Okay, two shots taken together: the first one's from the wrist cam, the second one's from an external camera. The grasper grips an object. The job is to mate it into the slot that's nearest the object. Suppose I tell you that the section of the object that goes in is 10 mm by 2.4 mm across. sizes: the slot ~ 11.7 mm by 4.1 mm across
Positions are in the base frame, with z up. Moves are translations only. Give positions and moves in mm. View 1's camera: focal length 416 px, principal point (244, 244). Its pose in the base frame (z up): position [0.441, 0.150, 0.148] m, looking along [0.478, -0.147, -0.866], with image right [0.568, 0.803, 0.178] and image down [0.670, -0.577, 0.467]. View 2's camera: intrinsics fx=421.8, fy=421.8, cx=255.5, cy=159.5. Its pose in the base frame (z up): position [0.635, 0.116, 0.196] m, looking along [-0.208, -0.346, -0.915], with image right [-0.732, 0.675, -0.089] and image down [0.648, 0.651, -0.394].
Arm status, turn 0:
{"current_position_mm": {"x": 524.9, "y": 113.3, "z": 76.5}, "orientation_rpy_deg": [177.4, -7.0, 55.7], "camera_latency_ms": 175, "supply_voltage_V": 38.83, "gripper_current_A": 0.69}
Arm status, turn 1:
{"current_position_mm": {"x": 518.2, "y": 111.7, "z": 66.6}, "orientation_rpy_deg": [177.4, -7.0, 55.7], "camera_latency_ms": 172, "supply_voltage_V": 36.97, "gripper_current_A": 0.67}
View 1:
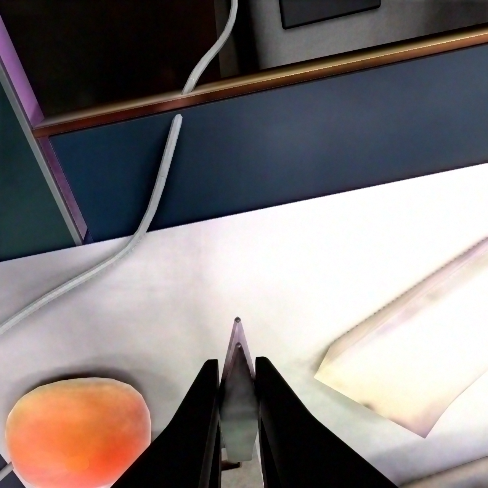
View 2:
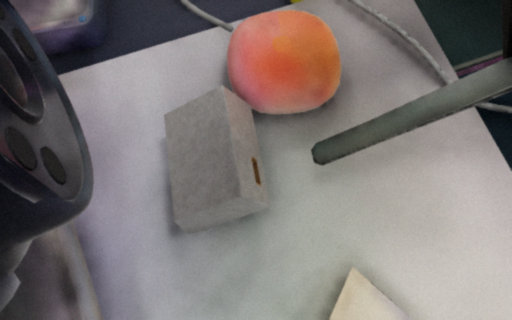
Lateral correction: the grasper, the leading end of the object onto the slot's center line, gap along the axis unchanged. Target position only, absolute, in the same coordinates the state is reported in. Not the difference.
{"x": 514.8, "y": 108.4, "z": 64.3}
